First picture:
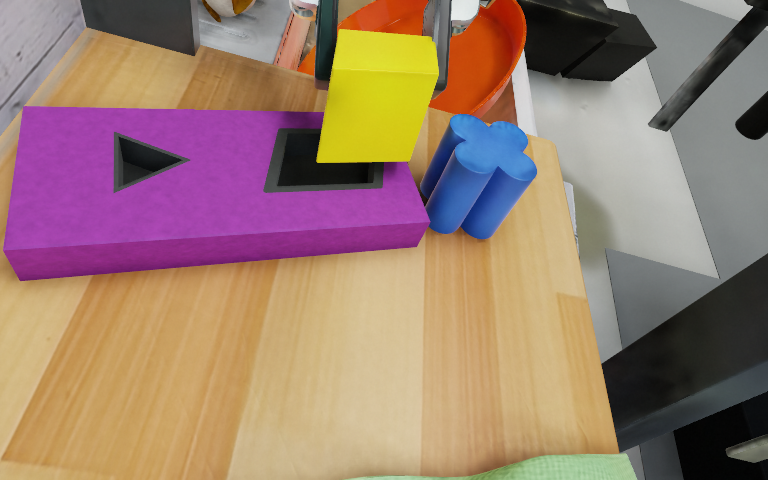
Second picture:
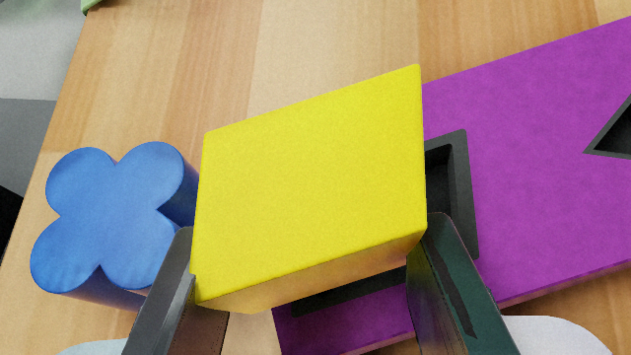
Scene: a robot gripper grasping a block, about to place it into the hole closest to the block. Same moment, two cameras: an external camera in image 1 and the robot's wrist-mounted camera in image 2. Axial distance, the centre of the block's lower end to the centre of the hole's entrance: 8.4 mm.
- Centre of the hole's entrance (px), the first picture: (330, 158)
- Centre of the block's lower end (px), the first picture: (365, 141)
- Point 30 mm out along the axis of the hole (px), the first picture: (344, 101)
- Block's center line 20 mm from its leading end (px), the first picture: (376, 99)
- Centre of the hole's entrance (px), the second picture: (383, 217)
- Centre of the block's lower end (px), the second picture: (329, 228)
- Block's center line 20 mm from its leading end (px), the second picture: (321, 209)
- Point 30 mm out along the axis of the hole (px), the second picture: (380, 169)
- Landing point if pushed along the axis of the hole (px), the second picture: (333, 238)
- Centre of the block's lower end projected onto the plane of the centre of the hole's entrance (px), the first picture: (361, 155)
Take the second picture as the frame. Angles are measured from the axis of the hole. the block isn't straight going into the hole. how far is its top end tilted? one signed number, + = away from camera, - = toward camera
-7°
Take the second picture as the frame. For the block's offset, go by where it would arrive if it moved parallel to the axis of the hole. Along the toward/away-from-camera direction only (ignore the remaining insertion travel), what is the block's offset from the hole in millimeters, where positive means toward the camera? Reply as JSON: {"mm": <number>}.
{"mm": 2.9}
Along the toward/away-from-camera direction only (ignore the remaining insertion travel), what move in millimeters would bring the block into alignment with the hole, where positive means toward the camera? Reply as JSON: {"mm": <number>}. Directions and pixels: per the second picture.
{"mm": -2.9}
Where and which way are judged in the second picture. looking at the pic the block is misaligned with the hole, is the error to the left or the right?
to the left
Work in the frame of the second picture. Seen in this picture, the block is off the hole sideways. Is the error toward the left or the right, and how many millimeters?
Toward the left, 13.8 mm
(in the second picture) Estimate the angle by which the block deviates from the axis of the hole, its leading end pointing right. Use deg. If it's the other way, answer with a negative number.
-1
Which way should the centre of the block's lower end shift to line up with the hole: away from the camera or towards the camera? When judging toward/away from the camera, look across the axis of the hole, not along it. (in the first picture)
Towards
